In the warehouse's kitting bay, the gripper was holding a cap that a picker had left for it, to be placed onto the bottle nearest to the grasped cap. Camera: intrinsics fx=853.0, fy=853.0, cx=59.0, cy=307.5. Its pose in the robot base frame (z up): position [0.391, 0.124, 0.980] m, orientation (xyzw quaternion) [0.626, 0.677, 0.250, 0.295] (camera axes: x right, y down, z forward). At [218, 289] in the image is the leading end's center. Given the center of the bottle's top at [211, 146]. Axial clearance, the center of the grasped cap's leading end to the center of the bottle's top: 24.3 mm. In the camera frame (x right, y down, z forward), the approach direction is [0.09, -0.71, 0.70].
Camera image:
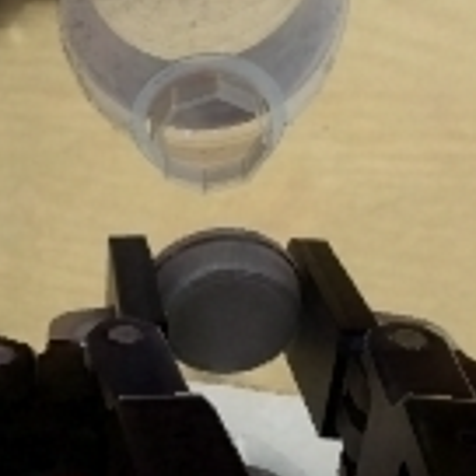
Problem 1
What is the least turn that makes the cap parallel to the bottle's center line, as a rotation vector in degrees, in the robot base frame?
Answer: [4, 10, 0]

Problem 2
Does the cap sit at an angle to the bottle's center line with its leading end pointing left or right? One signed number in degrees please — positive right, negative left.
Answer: -6

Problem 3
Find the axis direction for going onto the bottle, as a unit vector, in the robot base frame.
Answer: [0.00, 0.00, -1.00]

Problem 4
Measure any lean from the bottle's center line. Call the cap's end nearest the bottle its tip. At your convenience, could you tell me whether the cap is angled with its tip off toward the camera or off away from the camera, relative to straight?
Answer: Away

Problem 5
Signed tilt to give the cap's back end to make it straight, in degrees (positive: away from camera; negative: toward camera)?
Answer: +9°

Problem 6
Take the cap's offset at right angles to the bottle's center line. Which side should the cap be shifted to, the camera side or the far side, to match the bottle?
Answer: The camera side, 15.7 mm.

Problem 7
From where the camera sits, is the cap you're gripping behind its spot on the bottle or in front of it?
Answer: Behind
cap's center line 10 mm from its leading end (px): [225, 320]
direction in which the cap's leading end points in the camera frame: [0.02, -0.58, 0.81]
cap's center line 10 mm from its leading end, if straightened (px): [220, 327]
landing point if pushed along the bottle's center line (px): [213, 209]
